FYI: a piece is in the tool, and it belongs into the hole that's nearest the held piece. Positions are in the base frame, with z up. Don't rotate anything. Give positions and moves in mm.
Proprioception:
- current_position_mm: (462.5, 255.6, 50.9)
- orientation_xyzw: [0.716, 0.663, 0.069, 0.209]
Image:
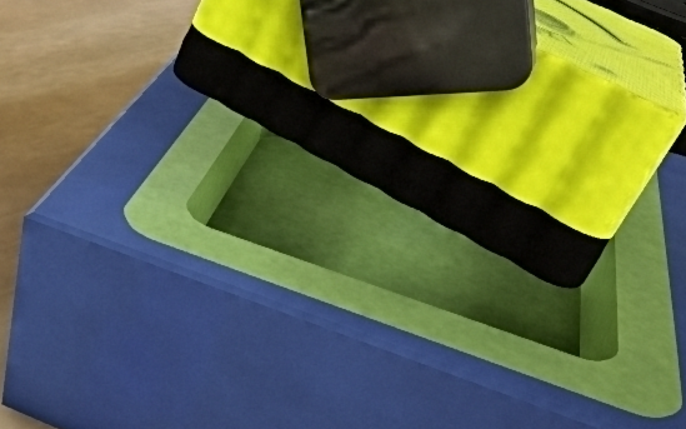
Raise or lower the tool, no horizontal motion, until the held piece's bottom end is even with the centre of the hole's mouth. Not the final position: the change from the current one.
(0.0, 0.0, -9.2)
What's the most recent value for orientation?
[0.716, 0.663, 0.069, 0.209]
